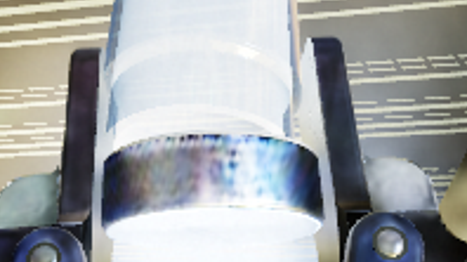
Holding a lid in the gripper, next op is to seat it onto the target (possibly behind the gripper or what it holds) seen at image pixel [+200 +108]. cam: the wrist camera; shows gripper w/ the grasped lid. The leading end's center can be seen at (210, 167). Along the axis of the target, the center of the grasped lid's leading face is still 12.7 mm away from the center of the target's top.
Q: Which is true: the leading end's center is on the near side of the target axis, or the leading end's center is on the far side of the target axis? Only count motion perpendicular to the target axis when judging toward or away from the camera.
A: far side
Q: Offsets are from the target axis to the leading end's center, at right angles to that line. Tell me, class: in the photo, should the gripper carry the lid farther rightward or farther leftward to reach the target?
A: It should carry it farther leftward.
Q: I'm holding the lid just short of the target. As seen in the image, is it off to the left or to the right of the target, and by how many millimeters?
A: To the right, 2.5 mm
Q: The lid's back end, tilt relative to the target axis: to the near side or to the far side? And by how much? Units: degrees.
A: far side, 10°
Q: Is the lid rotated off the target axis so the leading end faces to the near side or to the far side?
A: near side
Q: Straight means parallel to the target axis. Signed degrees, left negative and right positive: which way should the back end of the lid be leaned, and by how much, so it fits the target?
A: -4°
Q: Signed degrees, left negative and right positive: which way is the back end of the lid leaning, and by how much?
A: +4°
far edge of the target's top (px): (199, 155)
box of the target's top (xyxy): [102, 45, 299, 154]
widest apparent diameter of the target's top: 197 px
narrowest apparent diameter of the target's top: 108 px
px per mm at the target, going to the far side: 2.6
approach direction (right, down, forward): [0.04, -0.87, 0.49]
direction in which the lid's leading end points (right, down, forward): [-0.03, -0.94, 0.33]
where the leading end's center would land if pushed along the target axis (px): (211, 115)
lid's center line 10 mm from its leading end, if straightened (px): (208, 212)
